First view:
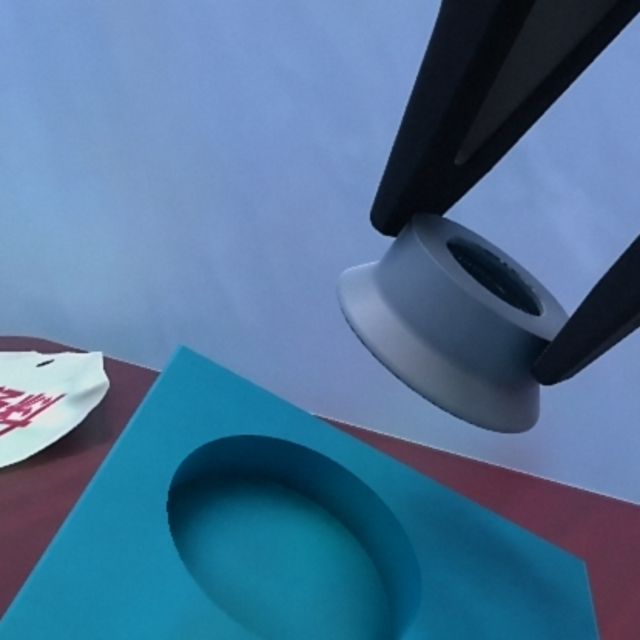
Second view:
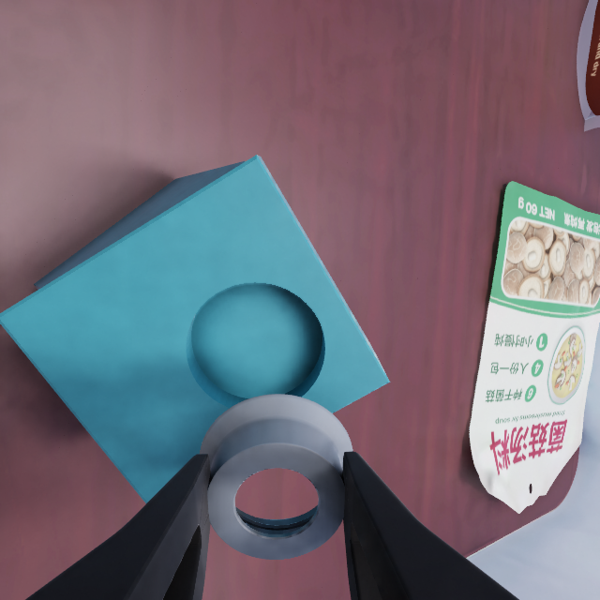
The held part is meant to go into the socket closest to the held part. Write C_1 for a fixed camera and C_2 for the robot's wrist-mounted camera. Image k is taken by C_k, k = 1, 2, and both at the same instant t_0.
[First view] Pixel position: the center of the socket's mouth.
(304, 536)
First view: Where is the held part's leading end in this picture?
(439, 348)
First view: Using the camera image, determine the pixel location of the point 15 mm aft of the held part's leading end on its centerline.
(496, 276)
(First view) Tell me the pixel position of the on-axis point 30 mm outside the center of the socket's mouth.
(417, 388)
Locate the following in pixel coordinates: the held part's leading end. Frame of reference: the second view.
(276, 461)
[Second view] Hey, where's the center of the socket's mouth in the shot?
(256, 350)
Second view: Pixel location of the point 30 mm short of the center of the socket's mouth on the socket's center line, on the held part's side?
(250, 396)
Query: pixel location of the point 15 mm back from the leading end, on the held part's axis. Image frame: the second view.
(276, 504)
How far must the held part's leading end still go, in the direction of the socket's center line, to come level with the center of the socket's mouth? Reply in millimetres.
28.1 mm
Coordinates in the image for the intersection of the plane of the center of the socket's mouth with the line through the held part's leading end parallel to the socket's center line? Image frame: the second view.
(277, 407)
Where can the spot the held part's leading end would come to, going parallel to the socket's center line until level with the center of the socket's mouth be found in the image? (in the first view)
(346, 471)
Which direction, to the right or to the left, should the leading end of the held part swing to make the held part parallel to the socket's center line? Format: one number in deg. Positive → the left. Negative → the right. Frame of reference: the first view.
0
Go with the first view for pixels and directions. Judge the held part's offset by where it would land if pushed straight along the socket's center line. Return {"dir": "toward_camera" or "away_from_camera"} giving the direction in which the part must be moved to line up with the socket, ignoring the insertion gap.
{"dir": "toward_camera"}
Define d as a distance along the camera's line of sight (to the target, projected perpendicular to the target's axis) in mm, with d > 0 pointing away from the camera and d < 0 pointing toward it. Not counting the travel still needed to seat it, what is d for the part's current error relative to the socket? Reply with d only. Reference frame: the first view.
19.7
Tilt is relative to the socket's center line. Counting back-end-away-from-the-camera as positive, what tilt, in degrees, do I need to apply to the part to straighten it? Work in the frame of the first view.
-2 degrees
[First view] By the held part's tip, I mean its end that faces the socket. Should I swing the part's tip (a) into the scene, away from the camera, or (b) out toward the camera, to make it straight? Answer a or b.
a
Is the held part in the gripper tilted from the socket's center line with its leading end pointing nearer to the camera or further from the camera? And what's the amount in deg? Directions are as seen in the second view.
nearer, 2°
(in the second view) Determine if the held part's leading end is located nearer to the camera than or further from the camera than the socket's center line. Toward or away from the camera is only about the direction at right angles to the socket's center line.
further
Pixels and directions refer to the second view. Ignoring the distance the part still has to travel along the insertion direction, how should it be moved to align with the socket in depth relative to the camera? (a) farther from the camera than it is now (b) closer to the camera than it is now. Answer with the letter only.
b
